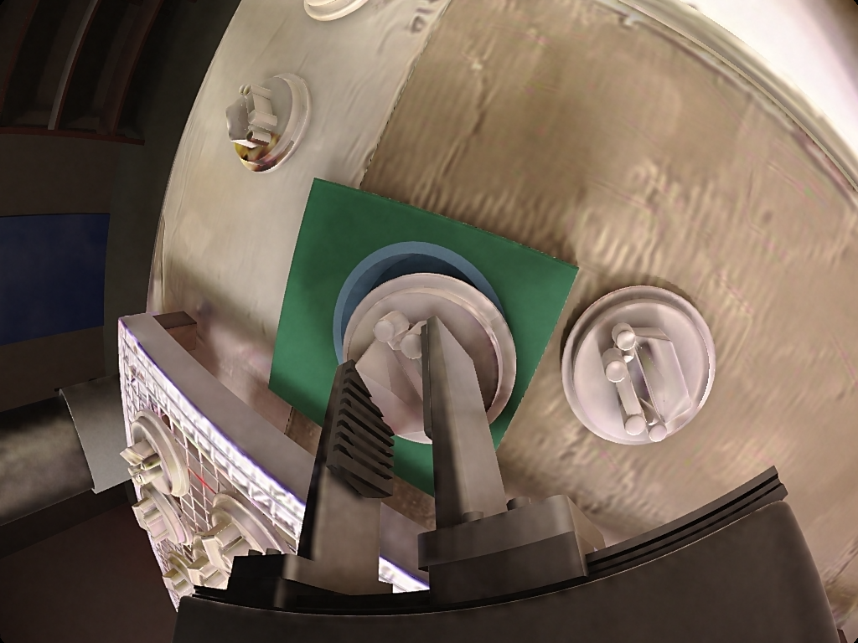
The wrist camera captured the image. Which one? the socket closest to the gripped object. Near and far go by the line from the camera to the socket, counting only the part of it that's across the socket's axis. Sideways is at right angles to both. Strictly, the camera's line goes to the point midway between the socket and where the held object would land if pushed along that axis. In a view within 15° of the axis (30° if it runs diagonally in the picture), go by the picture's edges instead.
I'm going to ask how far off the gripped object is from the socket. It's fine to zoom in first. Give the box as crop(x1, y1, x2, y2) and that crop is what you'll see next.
crop(200, 110, 640, 550)
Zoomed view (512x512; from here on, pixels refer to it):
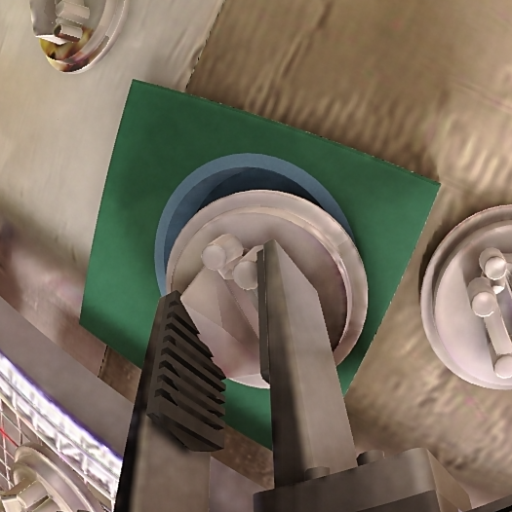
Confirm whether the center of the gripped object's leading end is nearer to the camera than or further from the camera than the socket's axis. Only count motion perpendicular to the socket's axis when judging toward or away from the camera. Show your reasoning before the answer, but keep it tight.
Leading end at (264, 292), socket at (245, 269)
Gap along the axis ≈ 9.7 mm
Pushed straight in, it lands at (275, 286)
Its miss has a component of 19.7 px nearer to the camera
Scale that way ≈ 2.51 px/mm
Offset = 19.7 / 2.51 = 7.8 mm
Final answer: nearer
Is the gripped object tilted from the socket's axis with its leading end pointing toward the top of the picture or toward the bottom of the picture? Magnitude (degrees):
7° up
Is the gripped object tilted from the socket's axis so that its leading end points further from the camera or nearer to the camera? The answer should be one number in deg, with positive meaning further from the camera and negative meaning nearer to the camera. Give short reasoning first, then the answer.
Leading end at (264, 292)
20 mm back along its center line: (246, 313)
If it were straight, that would be at (235, 309)
The difference has a component of 7.7 px nearer to the camera
At about 2.95 px/mm, that's 7.7 / 2.95 = 2.6 mm
Its back end leans asin(2.6 / 20) = 7° that way, so its leading end points further from the camera
Final answer: 7
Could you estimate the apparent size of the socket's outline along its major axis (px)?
201
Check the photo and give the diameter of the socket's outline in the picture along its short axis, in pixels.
177
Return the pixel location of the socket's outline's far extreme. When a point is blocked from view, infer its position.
(175, 306)
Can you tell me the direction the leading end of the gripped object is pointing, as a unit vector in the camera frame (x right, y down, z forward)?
[0.24, -0.20, 0.95]
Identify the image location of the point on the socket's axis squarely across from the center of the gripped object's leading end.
(232, 275)
